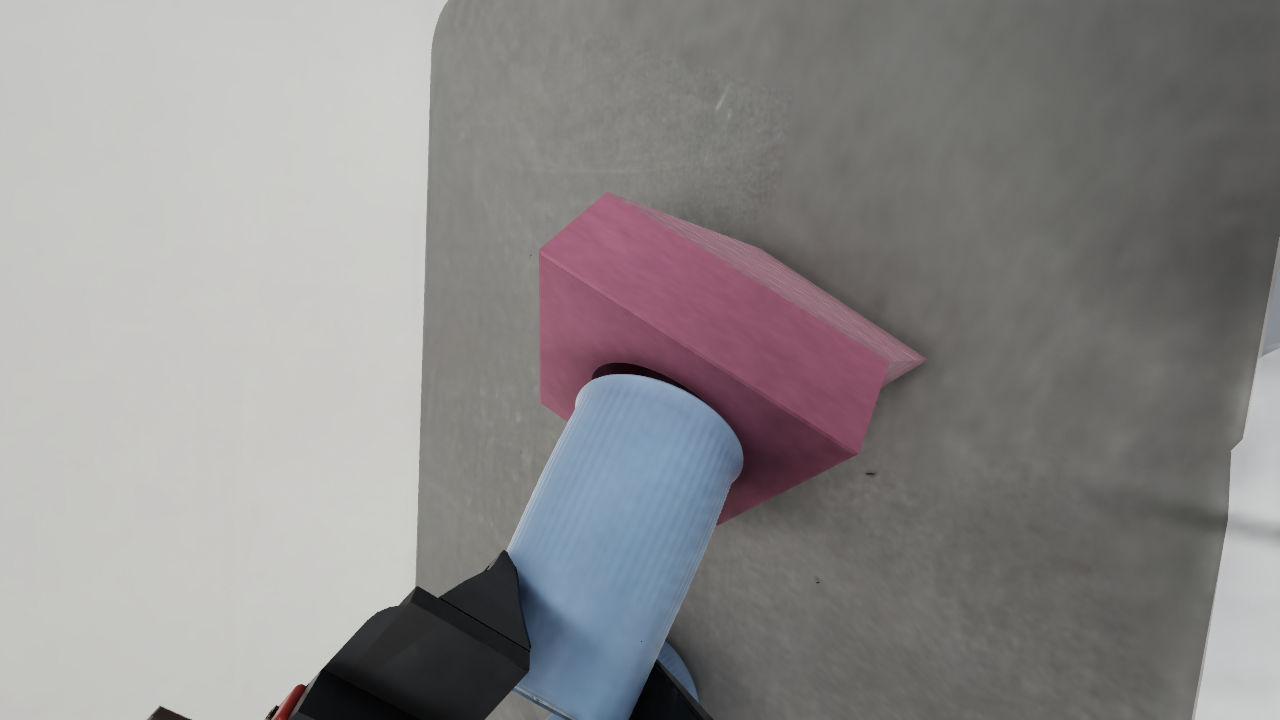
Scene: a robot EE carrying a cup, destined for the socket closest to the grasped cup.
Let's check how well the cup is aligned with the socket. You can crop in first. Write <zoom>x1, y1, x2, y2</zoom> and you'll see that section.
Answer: <zoom>340, 130, 930, 720</zoom>
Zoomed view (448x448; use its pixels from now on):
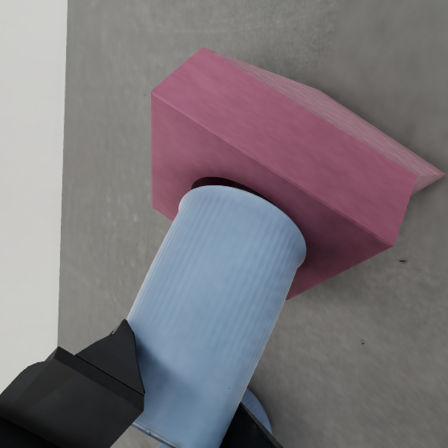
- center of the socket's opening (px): (244, 224)
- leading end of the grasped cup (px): (239, 233)
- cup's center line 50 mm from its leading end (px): (206, 306)
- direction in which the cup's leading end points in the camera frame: [0.37, -0.67, 0.64]
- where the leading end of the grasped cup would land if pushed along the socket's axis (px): (246, 221)
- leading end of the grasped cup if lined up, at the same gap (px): (237, 235)
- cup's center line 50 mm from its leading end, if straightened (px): (193, 302)
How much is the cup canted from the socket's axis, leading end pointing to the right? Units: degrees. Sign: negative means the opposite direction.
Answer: -8
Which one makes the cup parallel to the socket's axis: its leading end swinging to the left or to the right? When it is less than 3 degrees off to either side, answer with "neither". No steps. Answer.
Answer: right
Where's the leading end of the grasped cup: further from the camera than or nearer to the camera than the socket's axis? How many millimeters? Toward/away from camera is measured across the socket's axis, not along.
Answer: nearer, 5 mm
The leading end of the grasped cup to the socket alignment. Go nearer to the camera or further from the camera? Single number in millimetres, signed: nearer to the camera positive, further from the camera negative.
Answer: -5
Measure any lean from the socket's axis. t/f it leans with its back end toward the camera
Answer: true
